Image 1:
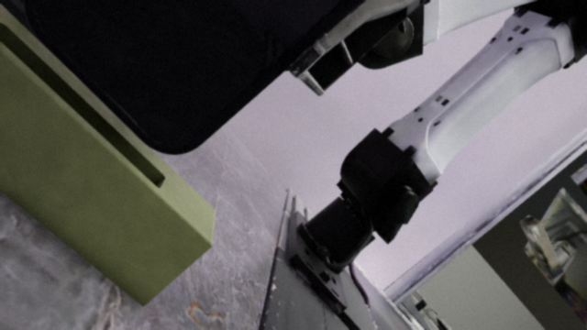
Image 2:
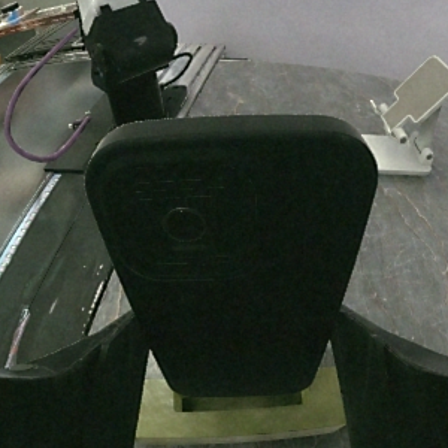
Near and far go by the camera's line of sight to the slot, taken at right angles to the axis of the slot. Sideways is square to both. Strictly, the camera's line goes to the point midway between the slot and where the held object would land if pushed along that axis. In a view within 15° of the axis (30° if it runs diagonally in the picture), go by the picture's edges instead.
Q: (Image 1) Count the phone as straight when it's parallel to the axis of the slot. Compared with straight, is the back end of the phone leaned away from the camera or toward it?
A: Toward the camera

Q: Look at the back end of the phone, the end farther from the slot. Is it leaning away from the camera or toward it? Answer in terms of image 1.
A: Toward it

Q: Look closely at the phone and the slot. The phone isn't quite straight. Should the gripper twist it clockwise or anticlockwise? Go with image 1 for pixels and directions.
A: anticlockwise

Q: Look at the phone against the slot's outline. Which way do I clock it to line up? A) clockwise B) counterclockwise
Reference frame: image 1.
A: B

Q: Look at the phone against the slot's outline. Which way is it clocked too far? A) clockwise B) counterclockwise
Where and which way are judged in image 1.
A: A

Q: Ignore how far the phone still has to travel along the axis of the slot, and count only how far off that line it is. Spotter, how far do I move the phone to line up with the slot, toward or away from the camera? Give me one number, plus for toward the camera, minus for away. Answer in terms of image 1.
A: -2.8 mm

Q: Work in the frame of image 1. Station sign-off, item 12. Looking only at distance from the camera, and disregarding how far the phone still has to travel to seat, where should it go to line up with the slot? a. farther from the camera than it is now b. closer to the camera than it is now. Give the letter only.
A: a

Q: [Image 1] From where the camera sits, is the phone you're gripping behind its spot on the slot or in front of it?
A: In front
